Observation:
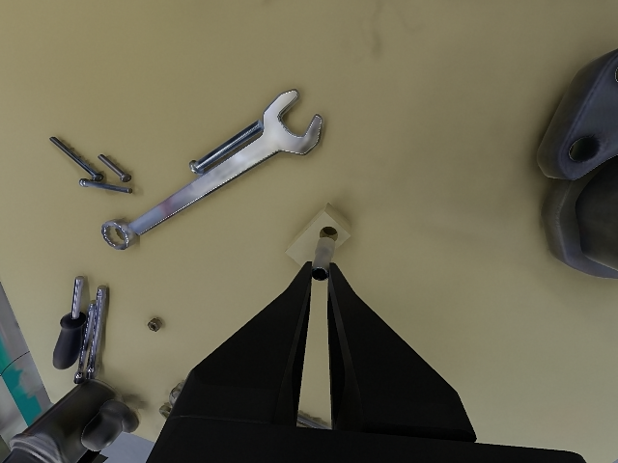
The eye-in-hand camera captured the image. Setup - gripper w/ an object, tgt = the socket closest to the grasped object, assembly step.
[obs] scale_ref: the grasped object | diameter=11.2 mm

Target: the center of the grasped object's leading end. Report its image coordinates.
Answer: (326, 244)
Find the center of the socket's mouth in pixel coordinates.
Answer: (328, 235)
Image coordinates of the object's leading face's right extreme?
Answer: (335, 246)
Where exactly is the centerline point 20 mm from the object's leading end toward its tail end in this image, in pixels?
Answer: (321, 267)
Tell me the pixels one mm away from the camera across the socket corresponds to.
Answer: 1.5
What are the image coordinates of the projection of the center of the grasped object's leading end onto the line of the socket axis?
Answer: (326, 241)
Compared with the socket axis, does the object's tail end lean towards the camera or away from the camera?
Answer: away
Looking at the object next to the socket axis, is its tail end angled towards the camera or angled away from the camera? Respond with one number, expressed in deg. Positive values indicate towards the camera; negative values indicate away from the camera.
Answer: -14
